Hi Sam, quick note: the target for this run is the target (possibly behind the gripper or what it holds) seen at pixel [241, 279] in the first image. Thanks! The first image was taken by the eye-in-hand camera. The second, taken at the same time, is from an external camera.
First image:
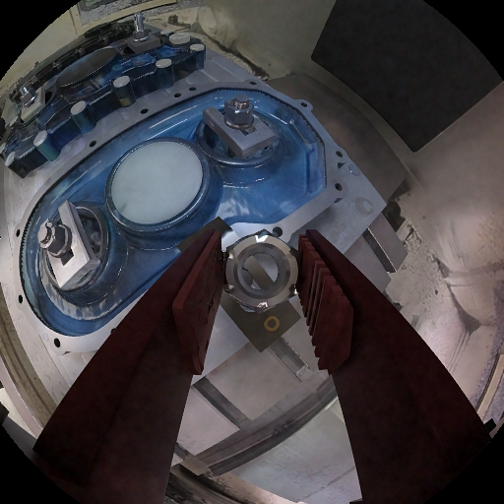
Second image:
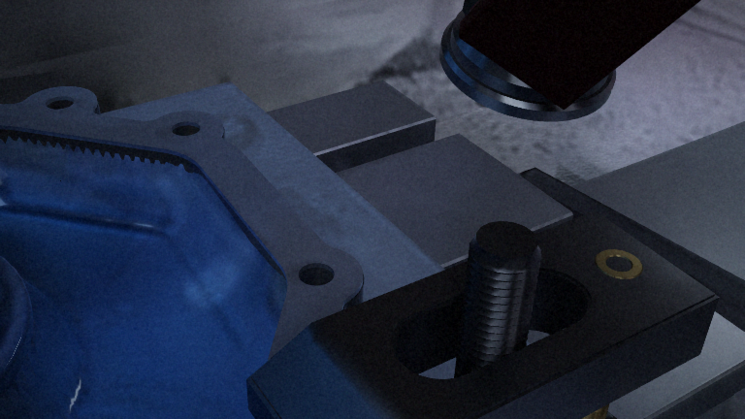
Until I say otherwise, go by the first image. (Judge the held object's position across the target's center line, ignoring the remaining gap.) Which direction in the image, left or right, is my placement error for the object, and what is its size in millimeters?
Right, 4 mm
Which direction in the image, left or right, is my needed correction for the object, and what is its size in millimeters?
Left, 4 mm
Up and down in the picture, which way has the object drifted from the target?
Up
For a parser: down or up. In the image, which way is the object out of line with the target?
up
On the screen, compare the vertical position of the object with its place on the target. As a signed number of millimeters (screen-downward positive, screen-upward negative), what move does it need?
+1 mm
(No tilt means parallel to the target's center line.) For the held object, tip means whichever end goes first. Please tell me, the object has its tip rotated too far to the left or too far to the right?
Too far to the right.
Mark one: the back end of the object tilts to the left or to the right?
left
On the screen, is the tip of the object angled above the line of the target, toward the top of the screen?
Yes
